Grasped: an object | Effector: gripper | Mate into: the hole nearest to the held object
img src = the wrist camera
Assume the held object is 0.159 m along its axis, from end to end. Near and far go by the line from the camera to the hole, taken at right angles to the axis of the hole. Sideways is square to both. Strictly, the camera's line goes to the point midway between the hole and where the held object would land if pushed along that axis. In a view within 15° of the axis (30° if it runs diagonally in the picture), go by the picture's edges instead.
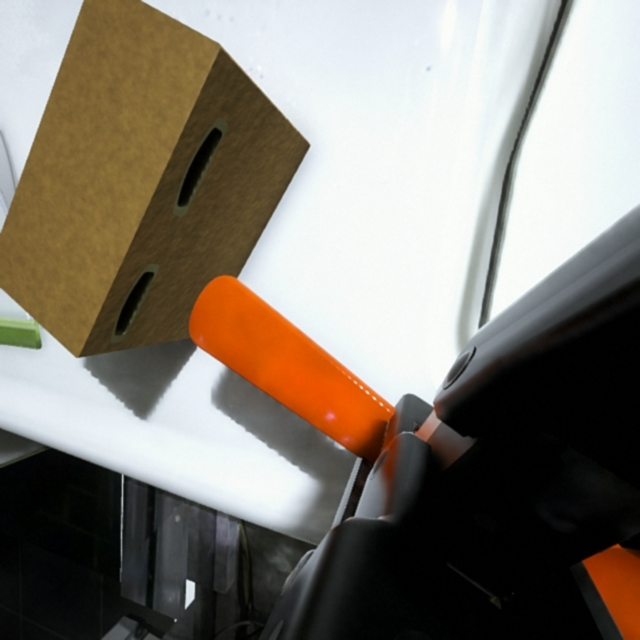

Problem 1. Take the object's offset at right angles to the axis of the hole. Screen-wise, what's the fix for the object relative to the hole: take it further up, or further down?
Take it further down on the screen.
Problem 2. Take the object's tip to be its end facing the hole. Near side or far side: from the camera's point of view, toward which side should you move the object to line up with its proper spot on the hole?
Far side
